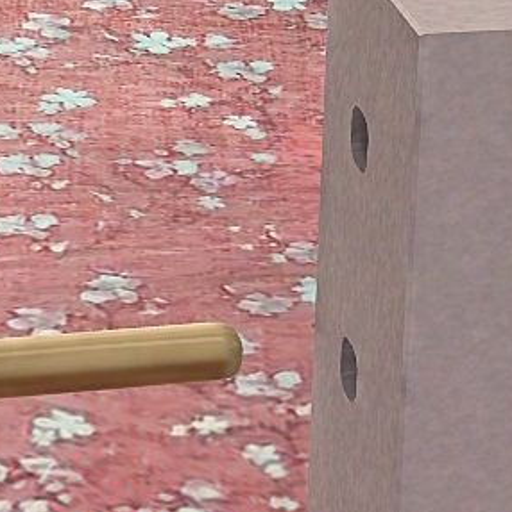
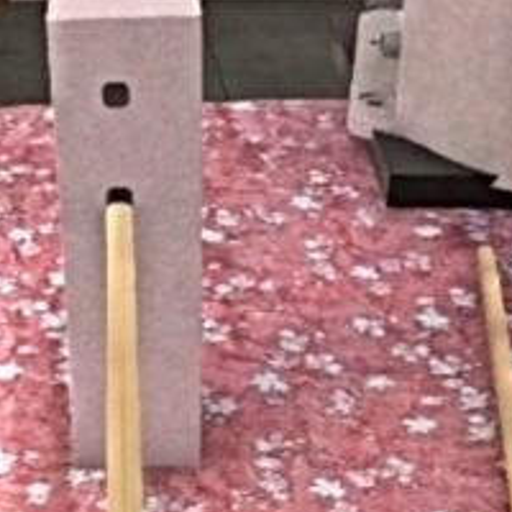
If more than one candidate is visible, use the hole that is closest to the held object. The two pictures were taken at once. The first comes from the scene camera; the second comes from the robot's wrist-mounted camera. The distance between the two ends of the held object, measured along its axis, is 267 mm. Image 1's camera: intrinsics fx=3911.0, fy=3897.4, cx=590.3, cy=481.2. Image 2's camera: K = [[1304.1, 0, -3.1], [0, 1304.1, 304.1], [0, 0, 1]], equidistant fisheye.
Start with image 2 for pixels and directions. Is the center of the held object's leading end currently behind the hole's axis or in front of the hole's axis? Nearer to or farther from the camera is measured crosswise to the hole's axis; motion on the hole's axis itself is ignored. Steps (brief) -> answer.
Image 2: leading end at (119, 210), hole at (119, 198)
Image 1: leading end at (240, 349), hole at (348, 370)
Let g be the gap along the axis, d the offset away from image 2's camera, and s the offset to the right in image 2
s ≈ 0.0 mm
In image 2 it looks 3.1 mm out along the axis: 0.47 g + 0.88 d = 3.1
In image 1 it looks 13.5 mm out along the axis: 0.97 g + 0.12 d - 0.22 s = 13.5
Solving: g = 14.4 mm, d = -4.2 mm
=> In front
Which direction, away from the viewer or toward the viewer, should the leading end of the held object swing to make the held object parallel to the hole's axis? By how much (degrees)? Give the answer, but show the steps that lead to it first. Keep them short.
If it were straight, the held object would be seen about 29° from end-on
It's seen about 28° from end-on
Its back end leans 29 - 28 = 1° toward the viewer, so its leading end points away from the viewer
=> Toward, 1 deg
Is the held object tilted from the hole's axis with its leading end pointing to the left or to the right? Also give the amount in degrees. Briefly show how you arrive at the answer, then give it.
Leading end at (119, 210)
50 mm back along its center line: (121, 309)
If it were straight, that would be at (117, 310)
The difference has a component of 3.8 px to the right
At about 4.17 px/mm, that's 3.8 / 4.17 = 0.9 mm
Its back end leans asin(0.9 / 50) = 1° that way, so its leading end points to the left
=> Left, 1 deg
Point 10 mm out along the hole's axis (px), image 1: (273, 376)
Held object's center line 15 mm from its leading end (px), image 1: (125, 358)
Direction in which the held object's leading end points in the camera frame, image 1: [0.94, -0.09, 0.33]
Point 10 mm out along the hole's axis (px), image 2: (119, 215)
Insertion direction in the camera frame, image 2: [0.09, -0.54, 0.84]
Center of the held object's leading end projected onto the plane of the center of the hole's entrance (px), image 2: (119, 185)
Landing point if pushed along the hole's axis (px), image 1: (350, 341)
